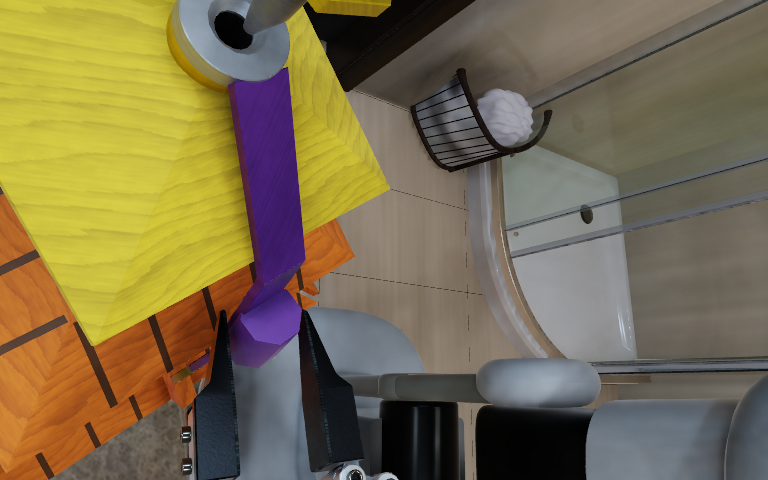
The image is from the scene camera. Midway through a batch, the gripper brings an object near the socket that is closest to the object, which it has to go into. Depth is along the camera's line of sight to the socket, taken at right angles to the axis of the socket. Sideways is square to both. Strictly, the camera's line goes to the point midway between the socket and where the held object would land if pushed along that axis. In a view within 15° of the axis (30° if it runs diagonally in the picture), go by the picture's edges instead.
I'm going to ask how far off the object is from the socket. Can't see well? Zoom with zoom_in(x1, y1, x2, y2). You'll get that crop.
zoom_in(170, 0, 310, 140)
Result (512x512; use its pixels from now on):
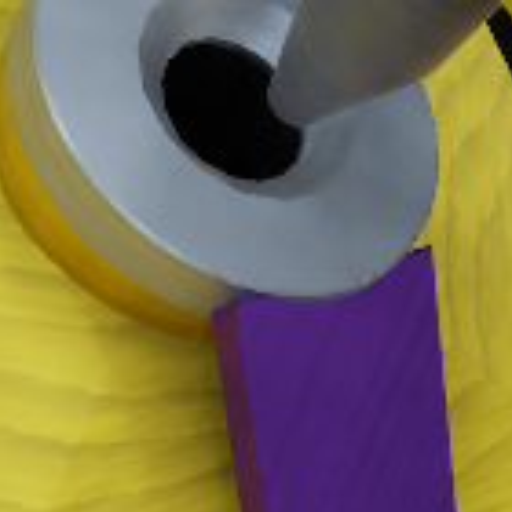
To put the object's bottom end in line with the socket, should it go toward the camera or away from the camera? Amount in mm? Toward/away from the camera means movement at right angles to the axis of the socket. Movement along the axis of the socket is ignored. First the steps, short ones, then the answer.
Leading end at [291, 103], socket at [249, 91]
Gap along the axis ≈ 3.8 mm
Pushed straight in, it lands at [268, 130]
Its miss has a component of 15.5 px toward the camera
Scale that way ≈ 11.06 px/mm
Offset = 15.5 / 11.06 = 1.4 mm
Answer: 1.4 mm away
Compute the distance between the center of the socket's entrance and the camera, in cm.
15.6 cm
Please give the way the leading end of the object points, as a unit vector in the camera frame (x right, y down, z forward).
[-0.65, 0.23, 0.72]
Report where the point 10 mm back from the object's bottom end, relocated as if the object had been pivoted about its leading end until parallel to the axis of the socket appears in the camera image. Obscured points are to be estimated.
[356, 28]
